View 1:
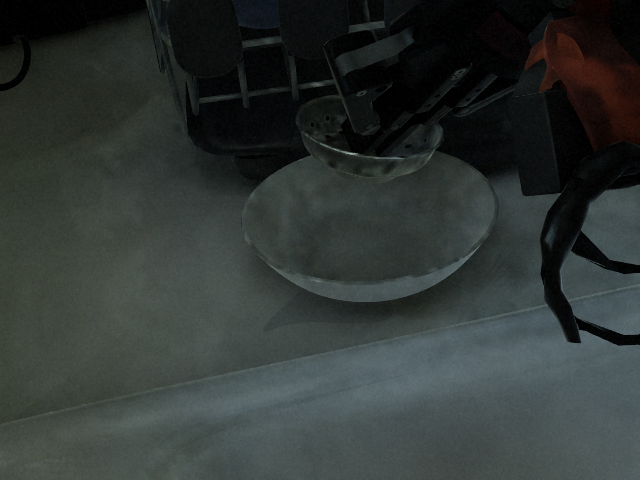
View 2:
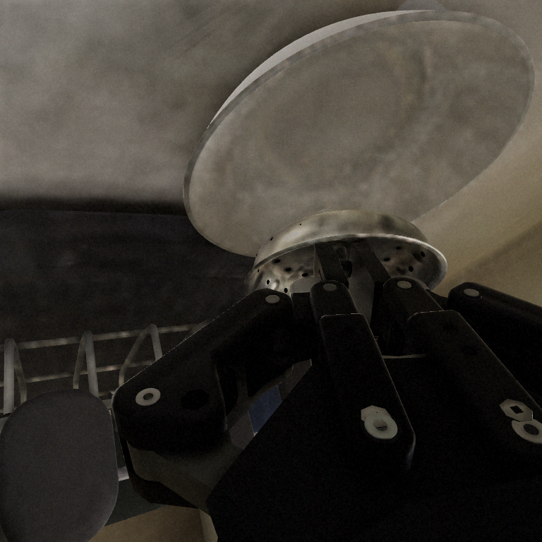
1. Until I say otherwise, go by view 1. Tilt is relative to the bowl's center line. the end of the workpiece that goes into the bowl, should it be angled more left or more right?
right
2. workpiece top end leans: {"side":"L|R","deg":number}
{"side":"R","deg":12.0}
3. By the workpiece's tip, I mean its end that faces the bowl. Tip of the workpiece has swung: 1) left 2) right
1
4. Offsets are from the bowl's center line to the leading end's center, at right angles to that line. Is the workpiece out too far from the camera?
Yes
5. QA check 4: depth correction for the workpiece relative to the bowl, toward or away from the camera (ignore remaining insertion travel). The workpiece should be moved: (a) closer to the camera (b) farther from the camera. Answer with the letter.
a
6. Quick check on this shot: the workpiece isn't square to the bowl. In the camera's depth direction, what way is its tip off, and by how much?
Toward the camera, 4.0°
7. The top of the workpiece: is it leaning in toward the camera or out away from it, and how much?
Out away from the camera, 4.0 degrees
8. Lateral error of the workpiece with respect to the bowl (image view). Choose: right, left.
Left
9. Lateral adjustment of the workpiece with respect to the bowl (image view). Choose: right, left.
Right
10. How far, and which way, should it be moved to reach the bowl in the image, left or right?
1 mm right
